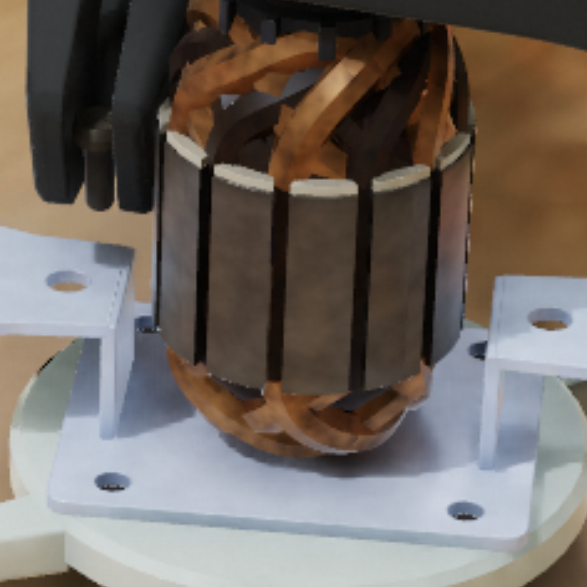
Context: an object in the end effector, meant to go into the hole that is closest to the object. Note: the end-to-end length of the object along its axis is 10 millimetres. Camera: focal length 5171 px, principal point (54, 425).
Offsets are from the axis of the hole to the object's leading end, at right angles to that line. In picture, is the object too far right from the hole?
Yes

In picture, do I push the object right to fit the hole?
No

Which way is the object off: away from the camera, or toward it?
away

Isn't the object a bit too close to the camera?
No

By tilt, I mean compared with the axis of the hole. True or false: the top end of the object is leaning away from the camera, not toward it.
False

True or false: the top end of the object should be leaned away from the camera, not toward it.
True

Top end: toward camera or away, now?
toward
